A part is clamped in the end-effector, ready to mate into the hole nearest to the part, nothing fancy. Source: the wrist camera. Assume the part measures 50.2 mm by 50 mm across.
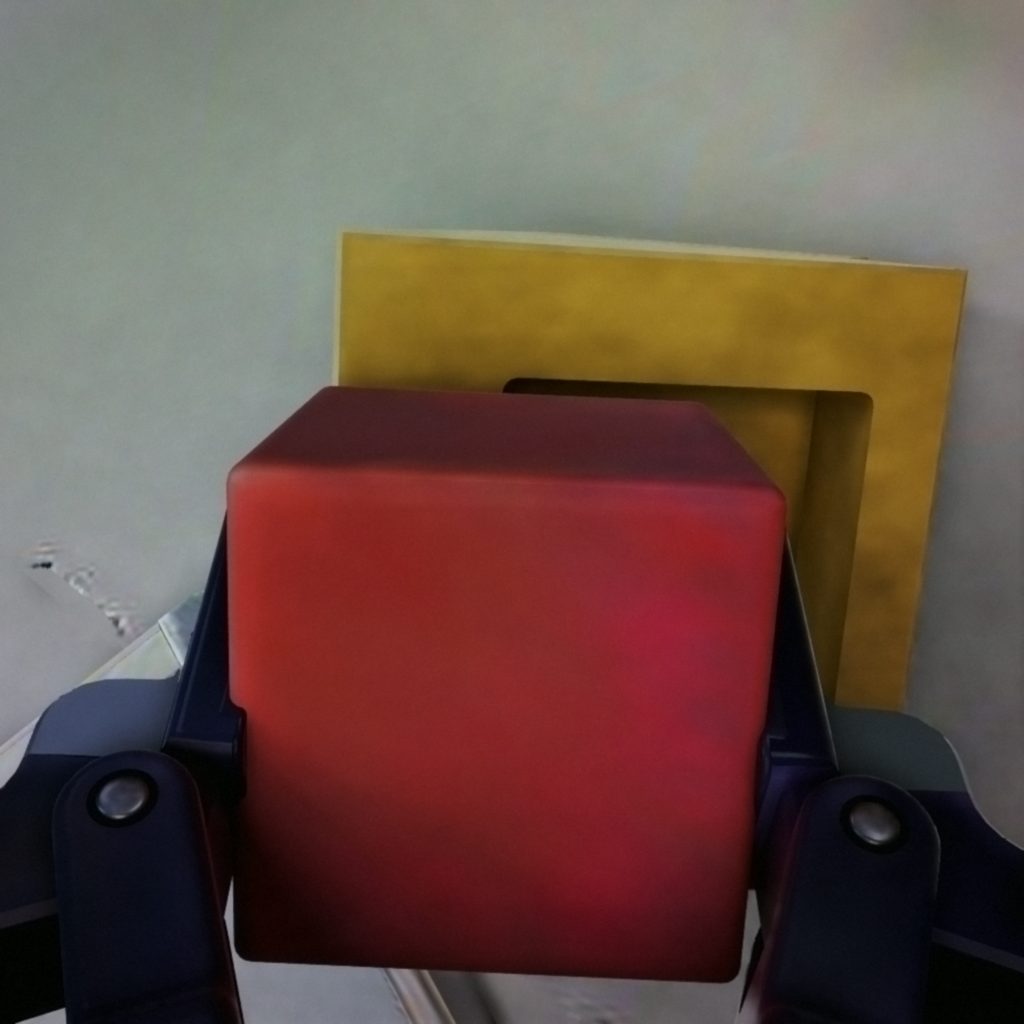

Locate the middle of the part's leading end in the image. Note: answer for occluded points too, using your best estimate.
x=506, y=579
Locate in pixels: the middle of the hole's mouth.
x=676, y=571
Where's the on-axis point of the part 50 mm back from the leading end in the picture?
x=495, y=741
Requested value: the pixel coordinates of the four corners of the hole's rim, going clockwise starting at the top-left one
x=503, y=377, x=875, y=392, x=828, y=743, x=480, y=746
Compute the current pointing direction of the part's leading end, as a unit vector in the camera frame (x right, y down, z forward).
[0.01, -0.25, 0.97]
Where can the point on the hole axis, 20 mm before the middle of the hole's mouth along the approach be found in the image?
x=719, y=614
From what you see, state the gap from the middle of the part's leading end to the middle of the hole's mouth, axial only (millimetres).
15 mm
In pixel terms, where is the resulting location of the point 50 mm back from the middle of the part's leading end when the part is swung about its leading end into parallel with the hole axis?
x=588, y=738
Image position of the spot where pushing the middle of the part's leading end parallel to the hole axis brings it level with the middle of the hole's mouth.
x=490, y=548
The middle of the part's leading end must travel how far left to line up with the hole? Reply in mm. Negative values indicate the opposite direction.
-28
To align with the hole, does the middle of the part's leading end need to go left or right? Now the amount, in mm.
Right, 28 mm
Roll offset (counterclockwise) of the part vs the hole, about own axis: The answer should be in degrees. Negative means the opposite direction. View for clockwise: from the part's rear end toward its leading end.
1
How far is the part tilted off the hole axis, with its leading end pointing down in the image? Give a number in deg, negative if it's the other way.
0
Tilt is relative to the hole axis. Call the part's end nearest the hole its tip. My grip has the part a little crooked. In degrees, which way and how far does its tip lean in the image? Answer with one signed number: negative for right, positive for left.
-10°
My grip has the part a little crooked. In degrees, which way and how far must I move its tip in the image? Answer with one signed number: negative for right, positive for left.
10°
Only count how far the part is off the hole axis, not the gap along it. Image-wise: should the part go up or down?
Down
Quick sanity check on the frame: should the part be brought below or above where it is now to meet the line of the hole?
Below
